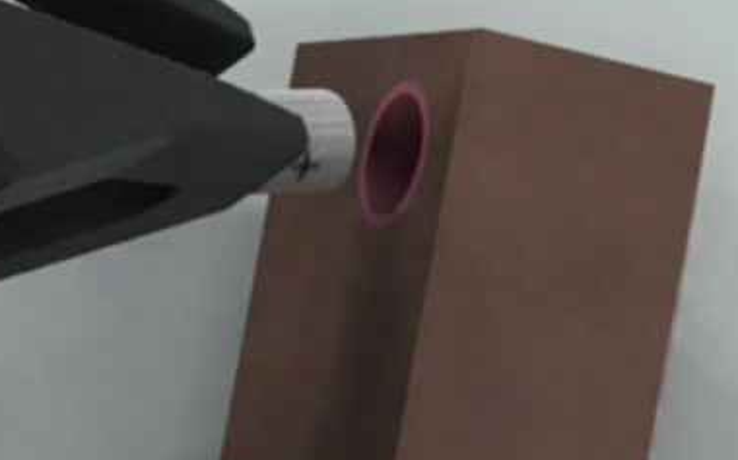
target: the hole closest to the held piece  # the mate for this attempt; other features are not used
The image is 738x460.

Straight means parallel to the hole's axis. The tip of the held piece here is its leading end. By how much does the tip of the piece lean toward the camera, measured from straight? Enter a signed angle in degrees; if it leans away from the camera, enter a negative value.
-13°
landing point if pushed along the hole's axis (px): (394, 155)
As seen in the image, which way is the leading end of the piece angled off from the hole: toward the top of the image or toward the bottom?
top
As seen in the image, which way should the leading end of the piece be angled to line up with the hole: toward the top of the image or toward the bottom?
bottom
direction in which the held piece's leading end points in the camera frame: [0.80, 0.00, 0.60]
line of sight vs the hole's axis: 65°
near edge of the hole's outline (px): (419, 160)
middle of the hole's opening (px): (393, 154)
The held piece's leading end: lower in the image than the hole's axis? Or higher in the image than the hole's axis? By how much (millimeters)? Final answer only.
0 mm
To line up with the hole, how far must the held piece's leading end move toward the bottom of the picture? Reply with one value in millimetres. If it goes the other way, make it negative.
0
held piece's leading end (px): (333, 140)
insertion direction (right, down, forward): [0.88, 0.22, 0.41]
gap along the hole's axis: 7 mm
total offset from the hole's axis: 0 mm
